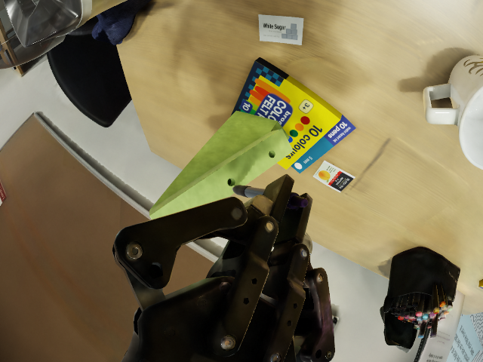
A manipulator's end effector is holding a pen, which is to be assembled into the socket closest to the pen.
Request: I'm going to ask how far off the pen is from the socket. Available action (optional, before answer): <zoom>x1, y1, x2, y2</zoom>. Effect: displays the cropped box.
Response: <zoom>200, 130, 300, 230</zoom>
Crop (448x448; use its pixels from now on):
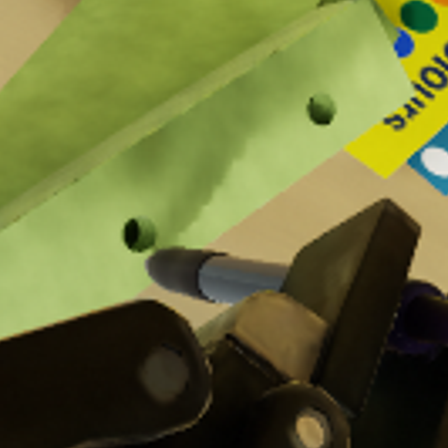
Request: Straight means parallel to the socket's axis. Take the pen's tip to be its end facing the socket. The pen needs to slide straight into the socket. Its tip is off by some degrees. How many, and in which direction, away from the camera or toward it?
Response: 6 degrees, away from the camera.
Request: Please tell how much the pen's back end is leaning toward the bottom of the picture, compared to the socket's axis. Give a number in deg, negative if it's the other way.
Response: -1
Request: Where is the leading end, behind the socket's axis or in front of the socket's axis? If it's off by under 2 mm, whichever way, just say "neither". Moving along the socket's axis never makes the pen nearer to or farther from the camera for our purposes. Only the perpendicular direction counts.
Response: behind
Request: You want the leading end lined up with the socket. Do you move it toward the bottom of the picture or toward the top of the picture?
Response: up
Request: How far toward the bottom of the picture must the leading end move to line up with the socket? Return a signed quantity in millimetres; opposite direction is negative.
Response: -7
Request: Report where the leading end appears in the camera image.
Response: [150, 264]
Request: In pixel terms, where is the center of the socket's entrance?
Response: [139, 234]
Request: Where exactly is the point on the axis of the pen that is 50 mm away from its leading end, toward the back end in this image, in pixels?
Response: [216, 278]
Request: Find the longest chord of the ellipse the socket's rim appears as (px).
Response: 37 px
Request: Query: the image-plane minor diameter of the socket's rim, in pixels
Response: 34 px
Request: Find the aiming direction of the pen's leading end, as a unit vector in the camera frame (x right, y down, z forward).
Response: [-0.31, -0.02, 0.95]
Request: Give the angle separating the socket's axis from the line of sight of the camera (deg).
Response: 21°
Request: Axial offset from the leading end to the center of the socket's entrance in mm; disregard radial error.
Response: 2 mm
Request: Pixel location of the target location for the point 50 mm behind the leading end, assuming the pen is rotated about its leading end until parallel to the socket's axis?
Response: [236, 284]
